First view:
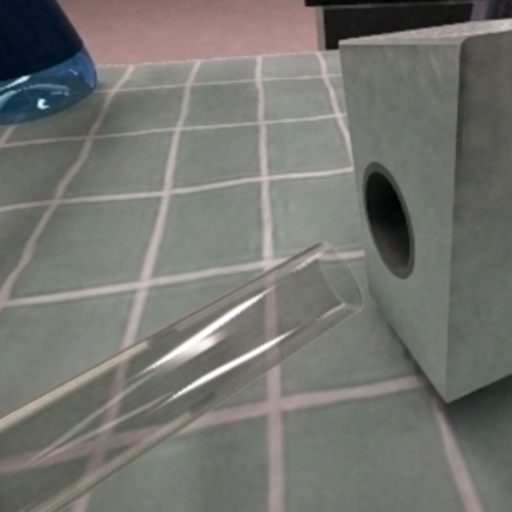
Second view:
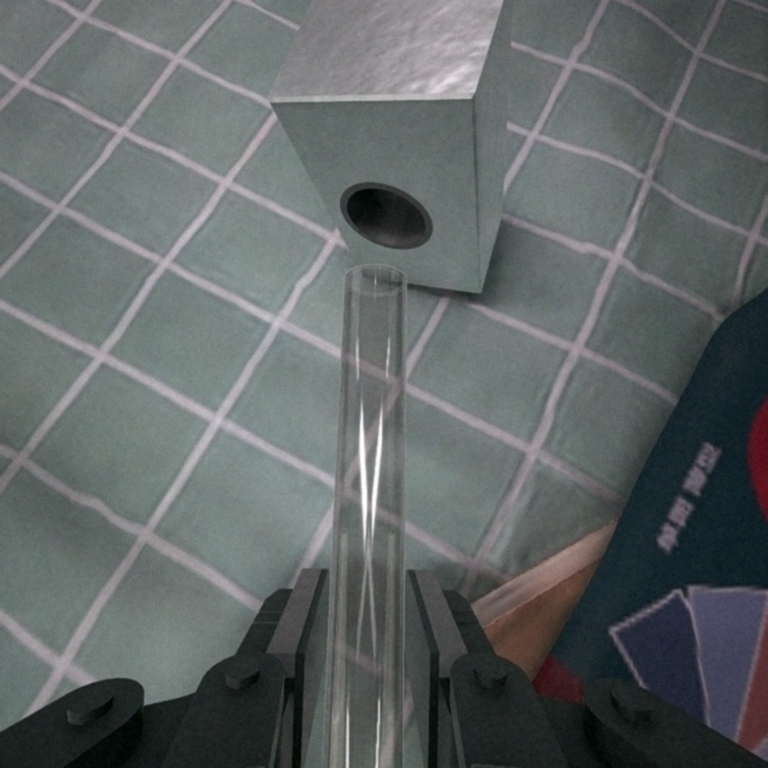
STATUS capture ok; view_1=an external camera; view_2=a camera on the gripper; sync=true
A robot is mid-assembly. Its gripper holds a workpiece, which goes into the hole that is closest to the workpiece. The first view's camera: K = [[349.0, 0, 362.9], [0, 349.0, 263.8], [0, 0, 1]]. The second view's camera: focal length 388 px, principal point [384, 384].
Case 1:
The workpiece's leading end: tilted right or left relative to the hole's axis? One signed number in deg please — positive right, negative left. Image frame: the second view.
-16
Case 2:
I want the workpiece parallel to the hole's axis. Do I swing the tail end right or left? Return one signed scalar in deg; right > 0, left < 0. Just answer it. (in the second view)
-16
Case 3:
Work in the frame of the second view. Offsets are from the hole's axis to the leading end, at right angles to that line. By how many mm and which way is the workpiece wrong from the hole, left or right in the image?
2.7 mm right
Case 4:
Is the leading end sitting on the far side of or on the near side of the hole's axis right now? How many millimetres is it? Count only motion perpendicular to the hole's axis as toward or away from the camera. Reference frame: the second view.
far side, 12.6 mm
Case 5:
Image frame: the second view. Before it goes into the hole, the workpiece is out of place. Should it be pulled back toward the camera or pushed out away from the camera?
Pulled back
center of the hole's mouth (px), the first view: [385, 222]
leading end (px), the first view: [340, 275]
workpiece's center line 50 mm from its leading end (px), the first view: [121, 408]
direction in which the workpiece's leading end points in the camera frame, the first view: [0.78, -0.48, 0.41]
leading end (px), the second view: [375, 279]
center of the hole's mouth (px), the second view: [385, 219]
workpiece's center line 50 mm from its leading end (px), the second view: [371, 445]
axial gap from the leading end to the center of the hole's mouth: 11.8 mm
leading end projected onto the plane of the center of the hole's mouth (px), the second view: [386, 246]
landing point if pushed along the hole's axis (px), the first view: [384, 261]
